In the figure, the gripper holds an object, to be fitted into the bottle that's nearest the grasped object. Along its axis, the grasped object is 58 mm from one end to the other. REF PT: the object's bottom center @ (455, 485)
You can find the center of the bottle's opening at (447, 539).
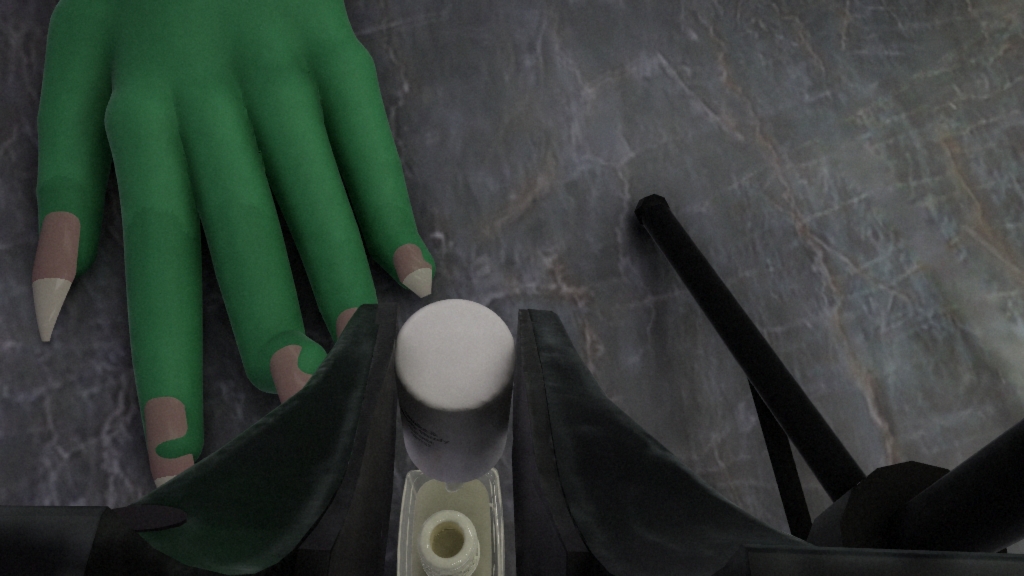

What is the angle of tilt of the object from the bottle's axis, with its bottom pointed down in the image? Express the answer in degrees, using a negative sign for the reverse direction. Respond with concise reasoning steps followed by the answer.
Bottom at (455, 485)
50 mm back along its center line: (455, 376)
If it were straight, that would be at (449, 388)
The difference has a component of 12.5 px up in the image
At about 7.19 px/mm, that's 12.5 / 7.19 = 1.7 mm
Its top leans asin(1.7 / 50) = 2° that way, so its bottom points down in the image
Answer: 2

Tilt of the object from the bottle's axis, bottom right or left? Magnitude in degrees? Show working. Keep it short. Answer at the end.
Bottom at (455, 485)
50 mm back along its center line: (455, 376)
If it were straight, that would be at (449, 388)
The difference has a component of 5.4 px right
At about 7.62 px/mm, that's 5.4 / 7.62 = 0.7 mm
Its top leans asin(0.7 / 50) = 1° that way, so its bottom points left
Answer: left, 1°

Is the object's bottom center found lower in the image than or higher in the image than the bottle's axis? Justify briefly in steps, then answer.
Bottom at (455, 485), bottle at (447, 539)
Gap along the axis ≈ 20.0 mm
Pushed straight in, it lands at (457, 511)
Its miss has a component of 27.6 px up in the image
Scale that way ≈ 5.29 px/mm
Offset = 27.6 / 5.29 = 5.2 mm
Answer: higher

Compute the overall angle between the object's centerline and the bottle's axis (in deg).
2°
